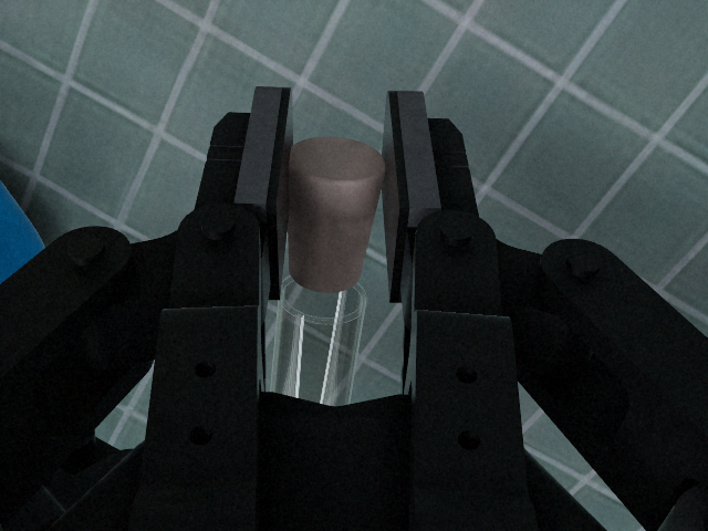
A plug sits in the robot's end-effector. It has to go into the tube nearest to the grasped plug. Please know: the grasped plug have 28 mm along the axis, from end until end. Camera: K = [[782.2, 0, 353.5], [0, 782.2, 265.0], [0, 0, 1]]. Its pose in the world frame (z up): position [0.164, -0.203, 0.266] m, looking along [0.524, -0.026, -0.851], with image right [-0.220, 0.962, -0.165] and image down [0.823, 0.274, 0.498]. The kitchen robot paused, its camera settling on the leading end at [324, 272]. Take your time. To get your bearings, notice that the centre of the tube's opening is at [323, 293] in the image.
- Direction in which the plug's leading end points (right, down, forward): [-0.11, 0.82, 0.57]
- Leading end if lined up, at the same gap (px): [325, 277]
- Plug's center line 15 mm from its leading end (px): [330, 212]
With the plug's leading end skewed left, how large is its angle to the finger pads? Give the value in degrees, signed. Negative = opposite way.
4
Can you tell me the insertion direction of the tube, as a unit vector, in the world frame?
[1.00, 0.10, -0.01]
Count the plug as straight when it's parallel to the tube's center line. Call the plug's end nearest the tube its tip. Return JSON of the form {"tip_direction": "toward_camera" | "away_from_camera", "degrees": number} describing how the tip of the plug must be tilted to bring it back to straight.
{"tip_direction": "toward_camera", "degrees": 3}
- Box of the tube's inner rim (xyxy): [283, 272, 361, 316]
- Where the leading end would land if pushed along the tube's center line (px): [322, 289]
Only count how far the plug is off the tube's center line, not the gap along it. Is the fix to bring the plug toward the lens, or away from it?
Toward the lens, 2 mm.
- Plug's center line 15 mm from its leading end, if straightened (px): [332, 211]
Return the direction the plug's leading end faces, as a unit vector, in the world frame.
[0.99, 0.11, -0.06]
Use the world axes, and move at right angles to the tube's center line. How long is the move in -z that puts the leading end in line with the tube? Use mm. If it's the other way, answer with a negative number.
-2
